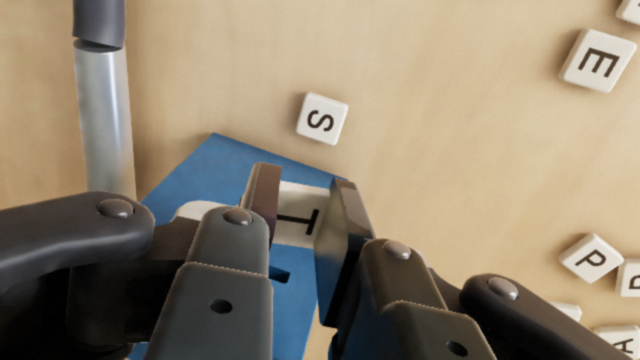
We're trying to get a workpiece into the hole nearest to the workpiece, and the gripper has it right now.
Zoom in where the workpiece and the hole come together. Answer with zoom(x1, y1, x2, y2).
zoom(180, 130, 400, 350)
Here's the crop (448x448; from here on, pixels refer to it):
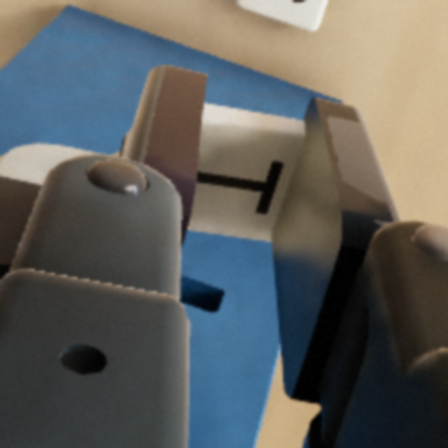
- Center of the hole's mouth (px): (159,280)
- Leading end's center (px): (217,227)
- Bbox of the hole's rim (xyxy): [90, 247, 225, 315]
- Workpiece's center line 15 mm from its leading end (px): (243,142)
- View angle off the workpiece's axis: 52.1 deg
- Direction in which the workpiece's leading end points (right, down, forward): [-0.27, 0.83, 0.49]
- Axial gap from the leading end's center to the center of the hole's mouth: 16 mm
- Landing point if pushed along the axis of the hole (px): (190,308)
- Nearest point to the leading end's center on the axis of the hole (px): (183,199)

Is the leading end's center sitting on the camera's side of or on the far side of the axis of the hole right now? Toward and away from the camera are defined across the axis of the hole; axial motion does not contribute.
Camera's side

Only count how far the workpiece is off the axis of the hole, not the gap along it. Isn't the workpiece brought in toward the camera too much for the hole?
Yes

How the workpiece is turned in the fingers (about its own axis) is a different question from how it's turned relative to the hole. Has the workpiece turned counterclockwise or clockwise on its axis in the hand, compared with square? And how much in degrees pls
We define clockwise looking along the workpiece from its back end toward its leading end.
Counterclockwise, 6.7 deg

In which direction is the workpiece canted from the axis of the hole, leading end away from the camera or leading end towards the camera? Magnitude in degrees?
Towards, 0.3 deg

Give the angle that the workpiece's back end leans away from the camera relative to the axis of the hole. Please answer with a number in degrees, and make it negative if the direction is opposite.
0.3

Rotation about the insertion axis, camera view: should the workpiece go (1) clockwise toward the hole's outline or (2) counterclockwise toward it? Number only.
1
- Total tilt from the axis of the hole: 0.8 deg
